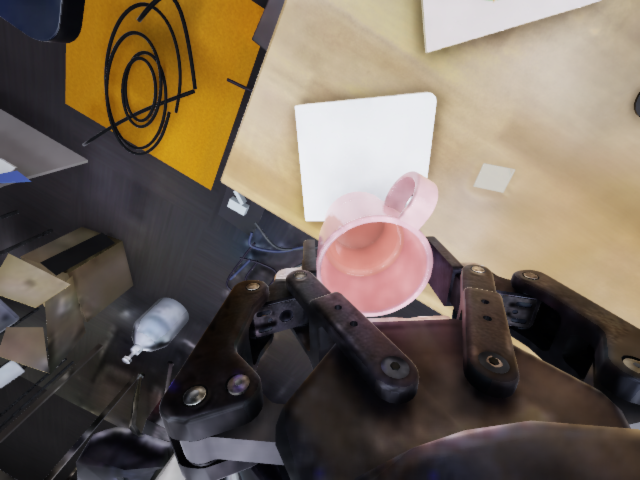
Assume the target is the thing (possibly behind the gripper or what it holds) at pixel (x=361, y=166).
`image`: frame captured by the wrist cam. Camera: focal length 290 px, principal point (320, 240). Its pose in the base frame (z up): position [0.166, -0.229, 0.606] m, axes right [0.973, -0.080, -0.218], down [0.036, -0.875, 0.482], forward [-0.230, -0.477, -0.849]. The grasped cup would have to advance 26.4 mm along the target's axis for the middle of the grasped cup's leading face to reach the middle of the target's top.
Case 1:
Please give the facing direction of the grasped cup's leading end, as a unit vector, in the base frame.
[-0.25, -0.03, -0.97]
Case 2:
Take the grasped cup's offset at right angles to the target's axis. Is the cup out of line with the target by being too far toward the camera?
No
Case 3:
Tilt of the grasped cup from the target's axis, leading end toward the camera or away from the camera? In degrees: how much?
Away, 6°
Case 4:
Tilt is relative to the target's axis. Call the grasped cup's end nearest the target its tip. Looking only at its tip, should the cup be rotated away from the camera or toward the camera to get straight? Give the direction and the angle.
Toward the camera, 6°
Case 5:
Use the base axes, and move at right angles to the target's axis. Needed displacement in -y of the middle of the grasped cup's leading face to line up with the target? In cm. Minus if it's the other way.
-3.4
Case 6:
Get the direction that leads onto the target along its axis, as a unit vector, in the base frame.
[0.00, 0.00, -1.00]
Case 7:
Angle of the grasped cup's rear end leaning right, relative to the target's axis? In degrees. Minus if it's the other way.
13
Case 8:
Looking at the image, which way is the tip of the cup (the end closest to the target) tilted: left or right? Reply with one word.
left
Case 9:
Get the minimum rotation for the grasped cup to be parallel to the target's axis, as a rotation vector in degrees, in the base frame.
[2, -14, 0]
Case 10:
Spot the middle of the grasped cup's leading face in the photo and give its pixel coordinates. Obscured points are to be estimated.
(356, 222)
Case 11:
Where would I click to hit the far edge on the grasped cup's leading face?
(348, 250)
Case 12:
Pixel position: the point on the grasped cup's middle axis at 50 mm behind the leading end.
(368, 256)
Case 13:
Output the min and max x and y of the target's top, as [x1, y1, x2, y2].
[291, 91, 438, 223]
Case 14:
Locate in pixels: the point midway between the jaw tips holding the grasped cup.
(366, 248)
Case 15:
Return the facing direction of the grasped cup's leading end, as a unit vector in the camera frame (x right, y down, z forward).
[-0.03, -0.45, 0.89]
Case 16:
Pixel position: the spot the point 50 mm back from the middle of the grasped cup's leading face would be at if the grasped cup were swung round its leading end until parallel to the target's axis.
(346, 259)
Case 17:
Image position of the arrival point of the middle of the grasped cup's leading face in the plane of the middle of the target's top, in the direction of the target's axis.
(360, 208)
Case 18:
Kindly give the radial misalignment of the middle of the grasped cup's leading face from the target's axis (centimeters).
3.4 cm
